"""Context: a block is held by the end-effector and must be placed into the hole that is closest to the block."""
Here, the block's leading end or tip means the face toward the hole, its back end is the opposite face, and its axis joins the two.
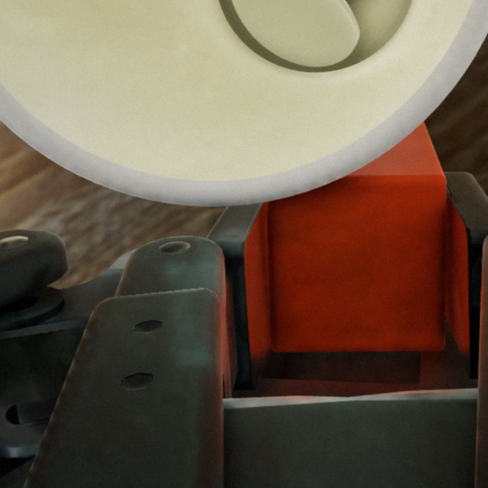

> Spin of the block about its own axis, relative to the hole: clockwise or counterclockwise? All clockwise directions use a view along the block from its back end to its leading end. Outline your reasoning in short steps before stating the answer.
Across its leading end, its midline runs from (289, 279) to (430, 278)
Matched to the hole, that would run from (290, 277) to (430, 281)
So it's rolled about 5° counterclockwise
Answer: Counterclockwise

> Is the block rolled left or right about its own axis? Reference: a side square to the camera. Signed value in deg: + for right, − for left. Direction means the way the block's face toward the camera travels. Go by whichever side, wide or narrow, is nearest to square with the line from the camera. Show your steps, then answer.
Across its leading end, its midline runs from (289, 279) to (430, 278)
Square to the camera, that would run from (289, 280) to (430, 278)
So it's rolled about 1° left
Answer: -1

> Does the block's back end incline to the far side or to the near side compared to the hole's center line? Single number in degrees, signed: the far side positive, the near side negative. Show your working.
If it were straight, the block would be seen about 71° from end-on
It's seen about 67° from end-on
Its back end leans 71 - 67 = 4° to the near side, so its leading end points to the far side
Answer: -4

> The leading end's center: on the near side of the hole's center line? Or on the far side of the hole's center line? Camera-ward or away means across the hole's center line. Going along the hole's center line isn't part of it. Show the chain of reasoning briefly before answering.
Leading end at (359, 279), hole at (346, 309)
Gap along the axis ≈ 5.4 mm
Pushed straight in, it lands at (359, 305)
Its miss has a component of 3.9 px to the far side
Scale that way ≈ 1.85 px/mm
Offset = 3.9 / 1.85 = 2.1 mm
Answer: Far side

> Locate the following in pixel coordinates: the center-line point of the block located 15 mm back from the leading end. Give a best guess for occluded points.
(358, 207)

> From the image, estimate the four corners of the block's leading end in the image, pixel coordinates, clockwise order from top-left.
(301, 229), (419, 228), (445, 353), (270, 354)

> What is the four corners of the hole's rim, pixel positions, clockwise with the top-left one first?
(299, 261), (424, 264), (419, 384), (230, 376)

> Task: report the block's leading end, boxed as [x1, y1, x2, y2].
[270, 228, 445, 354]

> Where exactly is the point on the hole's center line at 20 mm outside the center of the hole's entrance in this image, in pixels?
(346, 210)

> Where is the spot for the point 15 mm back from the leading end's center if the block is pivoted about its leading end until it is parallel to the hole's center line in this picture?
(359, 206)
